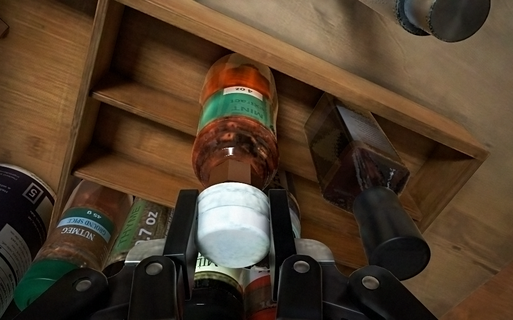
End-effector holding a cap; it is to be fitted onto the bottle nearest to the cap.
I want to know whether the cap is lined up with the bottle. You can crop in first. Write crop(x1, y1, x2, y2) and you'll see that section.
crop(170, 120, 320, 270)
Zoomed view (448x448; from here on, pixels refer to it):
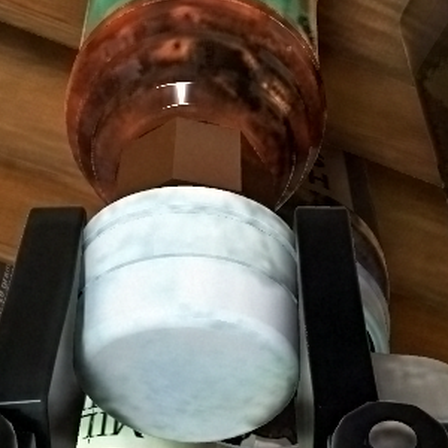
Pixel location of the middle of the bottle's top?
(188, 251)
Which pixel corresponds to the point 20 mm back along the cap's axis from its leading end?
(185, 388)
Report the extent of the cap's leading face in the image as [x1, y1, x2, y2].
[76, 181, 302, 326]
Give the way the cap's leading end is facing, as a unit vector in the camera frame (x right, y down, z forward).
[-0.02, -0.69, 0.73]
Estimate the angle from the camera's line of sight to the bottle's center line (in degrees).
37.1°
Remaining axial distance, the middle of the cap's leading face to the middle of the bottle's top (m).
0.0069 m
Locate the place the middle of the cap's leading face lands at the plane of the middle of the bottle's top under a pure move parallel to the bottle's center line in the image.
(191, 227)
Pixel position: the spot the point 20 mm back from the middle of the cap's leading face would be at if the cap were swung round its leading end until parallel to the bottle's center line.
(185, 363)
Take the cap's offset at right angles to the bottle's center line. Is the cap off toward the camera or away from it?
toward
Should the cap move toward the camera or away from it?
away
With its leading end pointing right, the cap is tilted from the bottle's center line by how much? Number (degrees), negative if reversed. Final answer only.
-0.7
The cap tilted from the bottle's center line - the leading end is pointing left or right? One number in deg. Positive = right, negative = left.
-0.7
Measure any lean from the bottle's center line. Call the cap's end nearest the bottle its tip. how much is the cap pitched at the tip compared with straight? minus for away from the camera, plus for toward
+12.7°
